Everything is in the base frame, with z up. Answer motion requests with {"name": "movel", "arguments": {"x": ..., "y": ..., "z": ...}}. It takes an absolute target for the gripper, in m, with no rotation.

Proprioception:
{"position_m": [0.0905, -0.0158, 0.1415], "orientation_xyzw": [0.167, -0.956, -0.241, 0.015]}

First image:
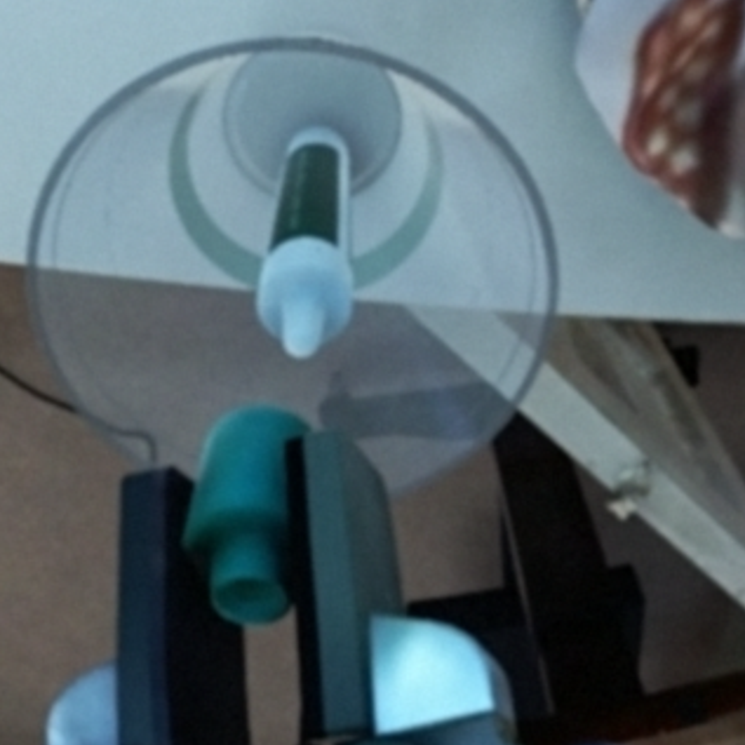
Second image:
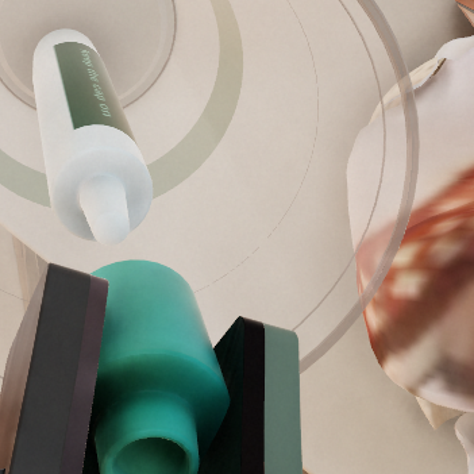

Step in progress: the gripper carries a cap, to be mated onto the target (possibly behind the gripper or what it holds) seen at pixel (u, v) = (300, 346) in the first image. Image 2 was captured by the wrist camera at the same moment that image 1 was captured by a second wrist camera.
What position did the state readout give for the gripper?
[0.0905, -0.0158, 0.1415]

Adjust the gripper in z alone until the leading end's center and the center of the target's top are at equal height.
{"name": "movel", "arguments": {"x": 0.0905, "y": -0.0158, "z": 0.1083}}
